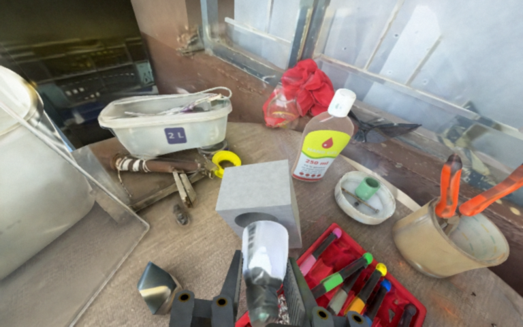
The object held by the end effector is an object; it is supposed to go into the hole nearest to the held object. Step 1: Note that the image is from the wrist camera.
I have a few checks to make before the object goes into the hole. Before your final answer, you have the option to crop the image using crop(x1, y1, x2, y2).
crop(160, 127, 360, 327)
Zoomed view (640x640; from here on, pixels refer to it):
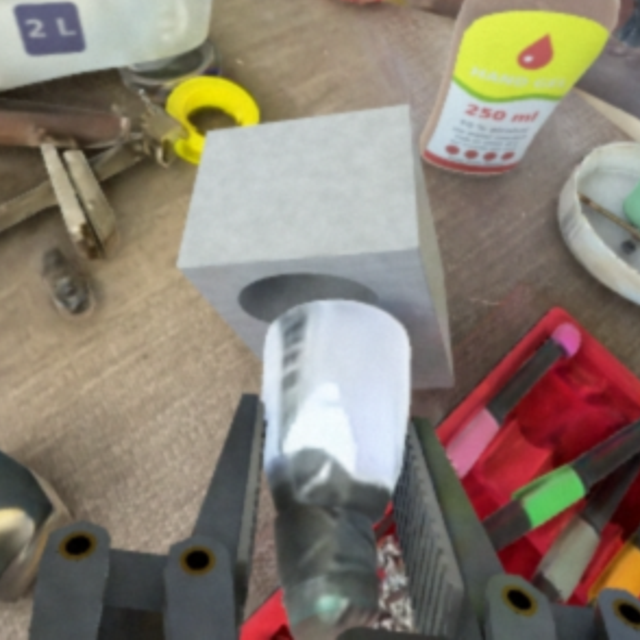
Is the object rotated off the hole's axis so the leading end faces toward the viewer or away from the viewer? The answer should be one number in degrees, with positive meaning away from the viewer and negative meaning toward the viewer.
8
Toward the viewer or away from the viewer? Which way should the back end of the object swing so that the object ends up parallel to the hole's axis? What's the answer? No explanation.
Away
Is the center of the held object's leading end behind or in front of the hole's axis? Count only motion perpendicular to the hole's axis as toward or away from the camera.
Behind
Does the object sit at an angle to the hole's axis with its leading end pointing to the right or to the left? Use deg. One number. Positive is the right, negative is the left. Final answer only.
0
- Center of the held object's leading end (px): (337, 332)
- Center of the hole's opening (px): (308, 303)
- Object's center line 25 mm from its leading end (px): (334, 415)
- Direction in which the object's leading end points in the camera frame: [0.05, -0.64, 0.76]
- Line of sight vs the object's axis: 60°
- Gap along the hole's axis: 7.7 mm
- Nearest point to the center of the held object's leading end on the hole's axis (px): (307, 327)
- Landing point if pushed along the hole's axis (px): (337, 308)
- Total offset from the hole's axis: 9.6 mm
